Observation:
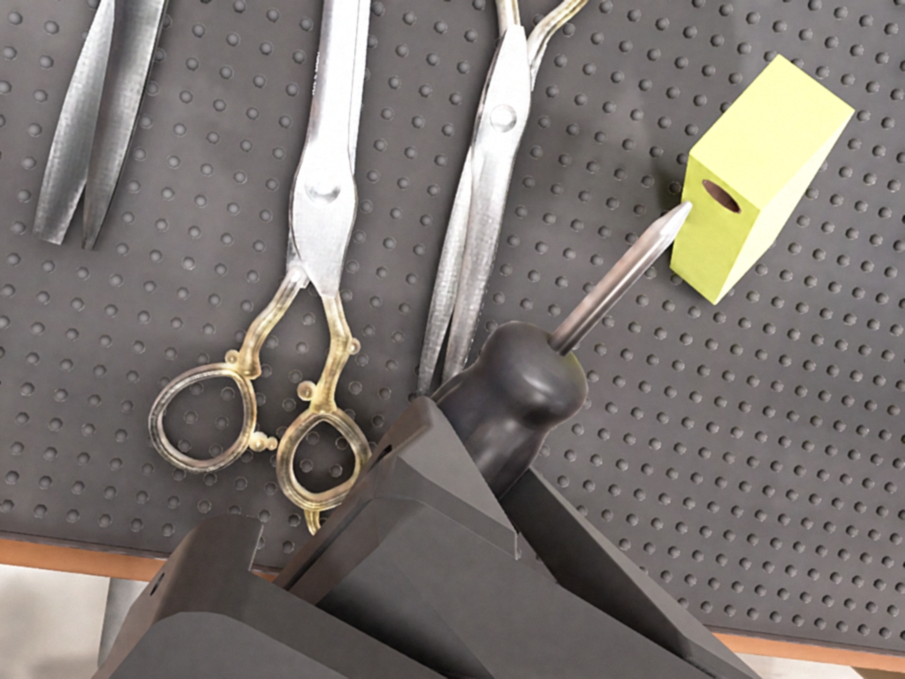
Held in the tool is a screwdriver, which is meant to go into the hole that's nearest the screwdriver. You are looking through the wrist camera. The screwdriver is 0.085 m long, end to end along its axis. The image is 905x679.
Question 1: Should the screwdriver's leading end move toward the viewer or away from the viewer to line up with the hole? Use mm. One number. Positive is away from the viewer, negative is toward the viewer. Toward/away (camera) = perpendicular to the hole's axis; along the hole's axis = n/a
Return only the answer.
4

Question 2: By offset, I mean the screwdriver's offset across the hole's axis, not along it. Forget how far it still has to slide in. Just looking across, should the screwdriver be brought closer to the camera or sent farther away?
farther away

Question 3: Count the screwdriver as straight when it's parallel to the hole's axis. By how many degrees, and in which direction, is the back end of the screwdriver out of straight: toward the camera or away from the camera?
20°, away from the camera

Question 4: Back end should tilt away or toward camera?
toward

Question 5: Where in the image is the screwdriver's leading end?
[690, 202]

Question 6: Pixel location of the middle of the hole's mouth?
[721, 196]

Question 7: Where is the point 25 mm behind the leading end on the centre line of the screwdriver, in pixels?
[597, 302]

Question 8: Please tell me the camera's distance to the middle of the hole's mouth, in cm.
17.3 cm

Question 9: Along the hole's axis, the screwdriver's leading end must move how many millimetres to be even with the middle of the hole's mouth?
5 mm

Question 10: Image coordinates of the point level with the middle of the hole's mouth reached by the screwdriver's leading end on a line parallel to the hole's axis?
[710, 179]
